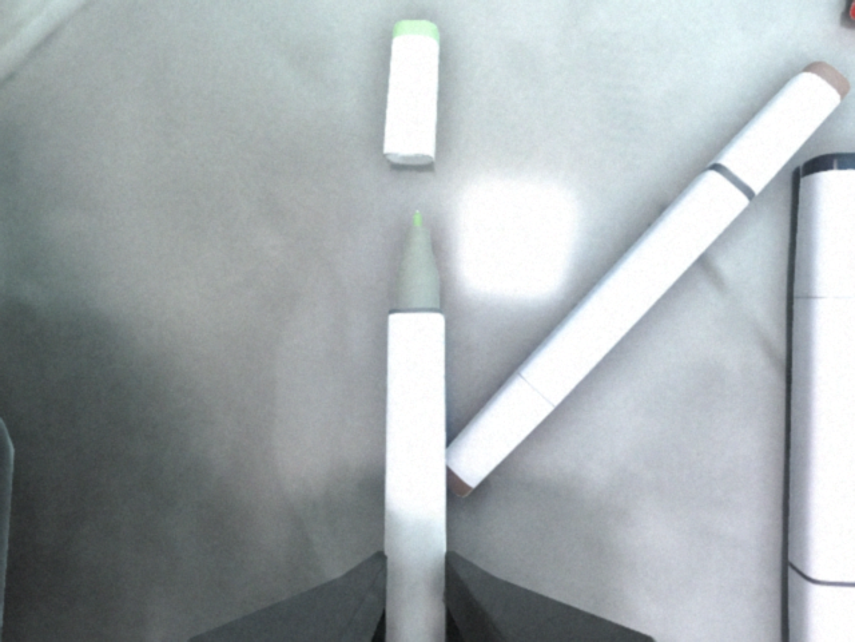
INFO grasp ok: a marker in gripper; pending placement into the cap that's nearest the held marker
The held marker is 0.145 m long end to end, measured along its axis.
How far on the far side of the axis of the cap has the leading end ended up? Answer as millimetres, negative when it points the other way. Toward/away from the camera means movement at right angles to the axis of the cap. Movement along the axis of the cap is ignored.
-10.4
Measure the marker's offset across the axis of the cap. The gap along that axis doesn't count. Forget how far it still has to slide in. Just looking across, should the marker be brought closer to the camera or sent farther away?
farther away
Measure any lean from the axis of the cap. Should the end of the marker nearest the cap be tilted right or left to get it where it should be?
right
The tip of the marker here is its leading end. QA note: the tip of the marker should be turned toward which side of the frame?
Right
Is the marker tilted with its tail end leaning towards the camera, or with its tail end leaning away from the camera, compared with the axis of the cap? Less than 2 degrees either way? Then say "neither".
Towards
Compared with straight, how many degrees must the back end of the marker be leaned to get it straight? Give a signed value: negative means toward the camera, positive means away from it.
+16°
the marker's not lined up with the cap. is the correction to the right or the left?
to the left
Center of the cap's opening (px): [409, 159]
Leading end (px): [417, 209]
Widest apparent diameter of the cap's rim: 42 px
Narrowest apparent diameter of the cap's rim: 10 px
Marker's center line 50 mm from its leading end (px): [416, 391]
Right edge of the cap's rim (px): [430, 161]
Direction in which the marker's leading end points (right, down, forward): [0.00, -0.98, 0.22]
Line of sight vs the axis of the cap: 77 degrees
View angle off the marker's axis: 66 degrees
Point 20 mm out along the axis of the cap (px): [405, 228]
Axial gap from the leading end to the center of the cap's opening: 15.9 mm
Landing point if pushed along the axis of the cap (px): [421, 151]
